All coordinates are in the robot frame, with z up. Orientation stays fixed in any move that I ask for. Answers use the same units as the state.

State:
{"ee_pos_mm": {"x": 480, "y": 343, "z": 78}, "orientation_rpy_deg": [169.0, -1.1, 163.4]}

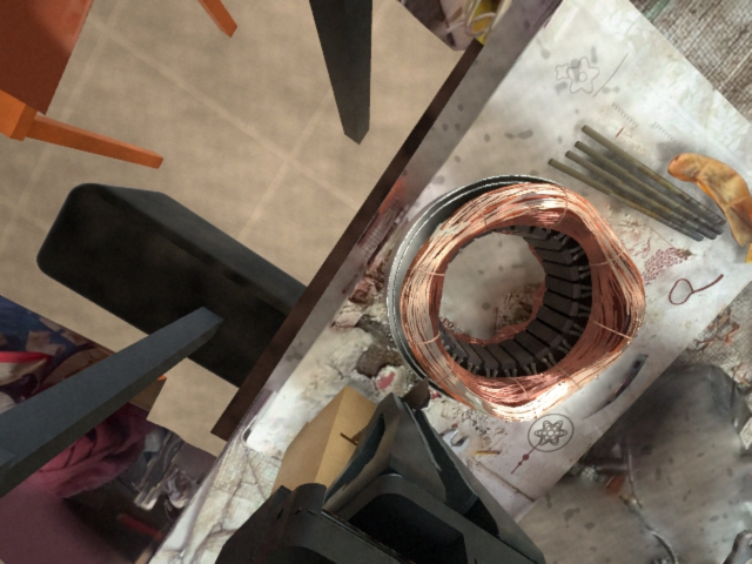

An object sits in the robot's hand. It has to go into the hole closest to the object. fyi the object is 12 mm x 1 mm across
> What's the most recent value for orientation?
[169.0, -1.1, 163.4]
